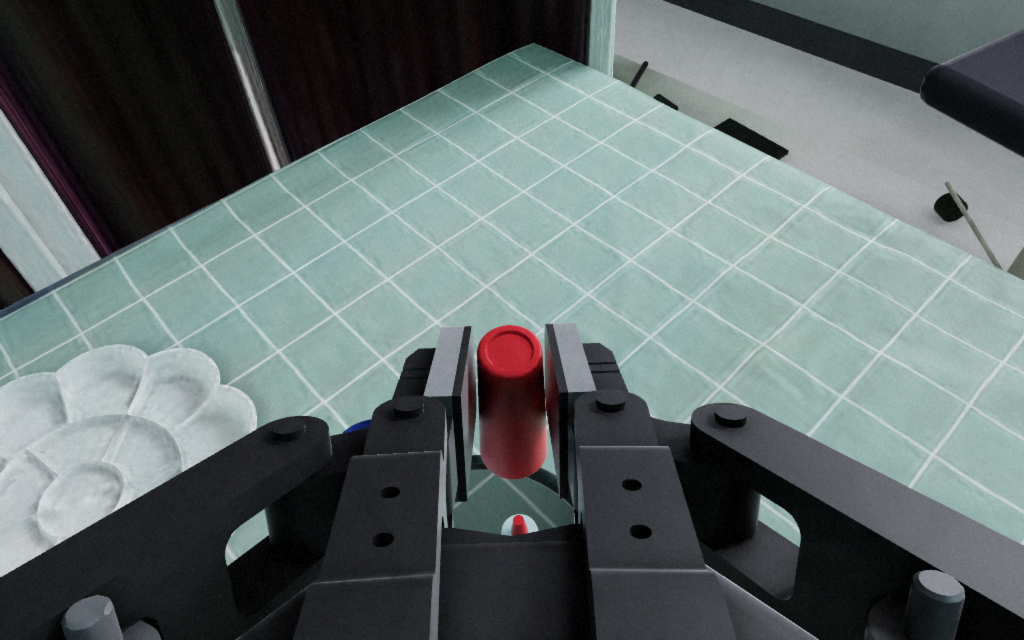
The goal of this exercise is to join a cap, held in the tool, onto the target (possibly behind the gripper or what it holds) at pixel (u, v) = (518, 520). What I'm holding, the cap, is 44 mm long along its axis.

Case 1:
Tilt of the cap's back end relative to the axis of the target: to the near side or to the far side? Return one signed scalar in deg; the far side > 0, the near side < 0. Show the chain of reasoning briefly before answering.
If it were straight, the cap would be seen about 30° from end-on
It's seen about 26° from end-on
Its back end leans 30 - 26 = 4° to the near side, so its lower end points to the far side
=> -4
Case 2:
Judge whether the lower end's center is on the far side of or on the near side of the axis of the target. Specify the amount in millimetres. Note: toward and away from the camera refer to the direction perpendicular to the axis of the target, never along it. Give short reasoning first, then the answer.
Lower end at [513, 448], target at [518, 520]
Gap along the axis ≈ 23.9 mm
Pushed straight on, it lands at [517, 492]
Its miss has a component of 28.1 px to the far side
Scale that way ≈ 3.38 px/mm
Offset = 28.1 / 3.38 = 8.3 mm
=> far side, 8.3 mm
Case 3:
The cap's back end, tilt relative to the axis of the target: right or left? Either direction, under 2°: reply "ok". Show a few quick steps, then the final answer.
Lower end at [513, 448]
30 mm back along its center line: [511, 386]
If it were straight, that would be at [507, 378]
The difference has a component of 3.0 px right
At about 4.55 px/mm, that's 3.0 / 4.55 = 0.7 mm
Its back end leans asin(0.7 / 30) = 1° that way, so its lower end points left
=> ok
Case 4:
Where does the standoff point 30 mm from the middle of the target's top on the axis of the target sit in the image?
[513, 465]
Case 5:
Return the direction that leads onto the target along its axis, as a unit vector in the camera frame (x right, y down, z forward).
[0.05, 0.65, 0.76]
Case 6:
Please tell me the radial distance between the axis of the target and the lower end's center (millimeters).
8.3 mm
